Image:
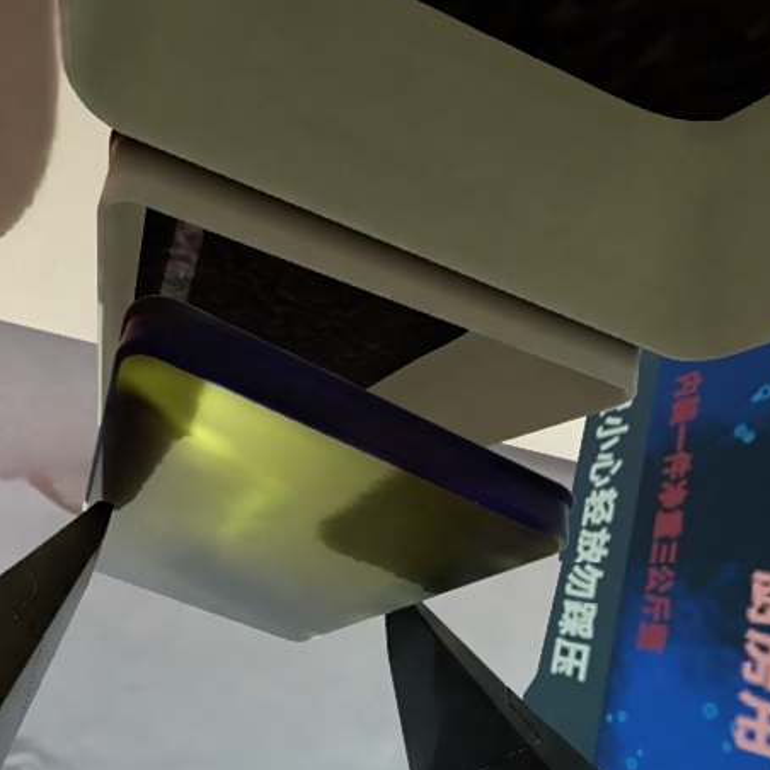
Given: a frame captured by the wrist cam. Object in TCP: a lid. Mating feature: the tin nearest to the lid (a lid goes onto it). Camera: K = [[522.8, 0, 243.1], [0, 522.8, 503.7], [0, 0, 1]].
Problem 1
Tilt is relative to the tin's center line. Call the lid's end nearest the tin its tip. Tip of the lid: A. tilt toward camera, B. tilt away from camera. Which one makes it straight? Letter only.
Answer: A
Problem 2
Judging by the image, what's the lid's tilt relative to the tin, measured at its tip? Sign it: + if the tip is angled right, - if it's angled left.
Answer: 2.9°
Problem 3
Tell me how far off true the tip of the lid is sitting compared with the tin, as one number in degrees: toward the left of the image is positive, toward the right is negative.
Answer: -2.9°
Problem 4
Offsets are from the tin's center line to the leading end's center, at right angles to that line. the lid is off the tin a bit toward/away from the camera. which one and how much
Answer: away, 19 mm
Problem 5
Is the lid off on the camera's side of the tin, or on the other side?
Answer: the other side
